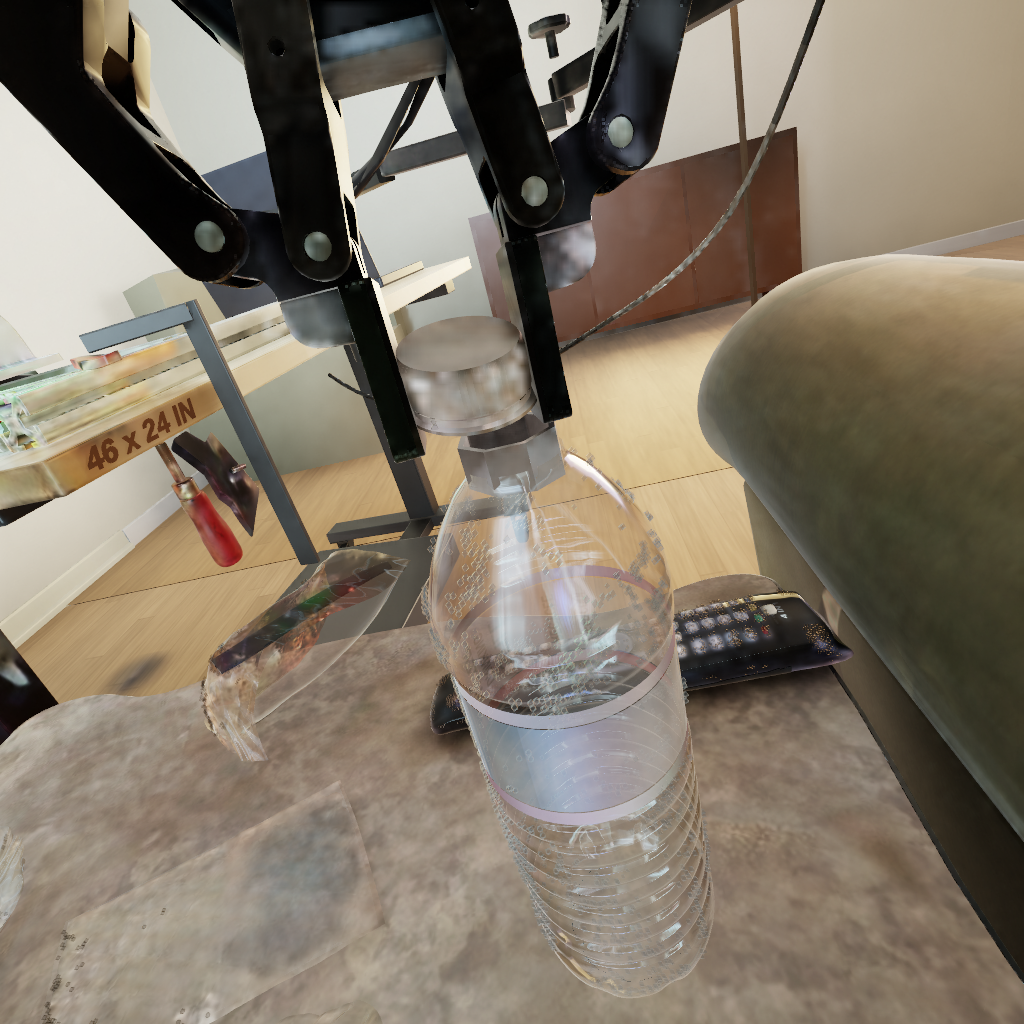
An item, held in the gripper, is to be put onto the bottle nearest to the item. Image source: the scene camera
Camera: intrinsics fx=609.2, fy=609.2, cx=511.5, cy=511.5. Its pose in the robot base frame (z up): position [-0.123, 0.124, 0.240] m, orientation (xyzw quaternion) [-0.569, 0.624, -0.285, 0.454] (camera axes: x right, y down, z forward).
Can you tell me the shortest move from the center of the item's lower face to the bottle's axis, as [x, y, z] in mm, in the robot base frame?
[3.2, -5.2, 0.0]
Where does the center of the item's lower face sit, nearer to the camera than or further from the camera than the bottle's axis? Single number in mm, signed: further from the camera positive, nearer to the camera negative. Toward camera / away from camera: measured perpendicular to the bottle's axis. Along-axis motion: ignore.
-2.3
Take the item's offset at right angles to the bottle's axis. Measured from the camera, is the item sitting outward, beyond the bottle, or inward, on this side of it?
Inward
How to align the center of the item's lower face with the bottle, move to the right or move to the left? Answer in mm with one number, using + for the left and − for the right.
-5.7
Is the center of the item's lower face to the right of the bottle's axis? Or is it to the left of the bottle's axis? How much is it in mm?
5.7 mm left
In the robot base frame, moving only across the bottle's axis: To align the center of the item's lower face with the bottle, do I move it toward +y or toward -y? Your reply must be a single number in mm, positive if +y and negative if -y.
-5.2
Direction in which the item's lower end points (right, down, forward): [0.11, 0.75, 0.65]
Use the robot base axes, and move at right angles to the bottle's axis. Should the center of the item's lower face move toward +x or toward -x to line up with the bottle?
+x
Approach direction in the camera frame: [0.24, 0.87, 0.43]
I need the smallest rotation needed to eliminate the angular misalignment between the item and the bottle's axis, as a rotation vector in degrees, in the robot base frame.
[-8, 14, 0]
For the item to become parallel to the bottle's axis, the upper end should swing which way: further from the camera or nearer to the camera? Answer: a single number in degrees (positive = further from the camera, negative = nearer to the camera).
15
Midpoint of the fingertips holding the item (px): (481, 432)
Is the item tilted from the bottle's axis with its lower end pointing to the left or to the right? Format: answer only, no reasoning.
Left
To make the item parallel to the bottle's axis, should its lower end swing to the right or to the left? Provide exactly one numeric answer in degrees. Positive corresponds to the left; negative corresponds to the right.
-5
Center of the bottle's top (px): (505, 430)
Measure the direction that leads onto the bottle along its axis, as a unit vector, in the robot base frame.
[0.00, 0.00, -1.00]
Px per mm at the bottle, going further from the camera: 1.3
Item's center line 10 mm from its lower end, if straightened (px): (459, 356)
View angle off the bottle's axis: 72 deg
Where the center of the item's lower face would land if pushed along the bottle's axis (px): (483, 440)
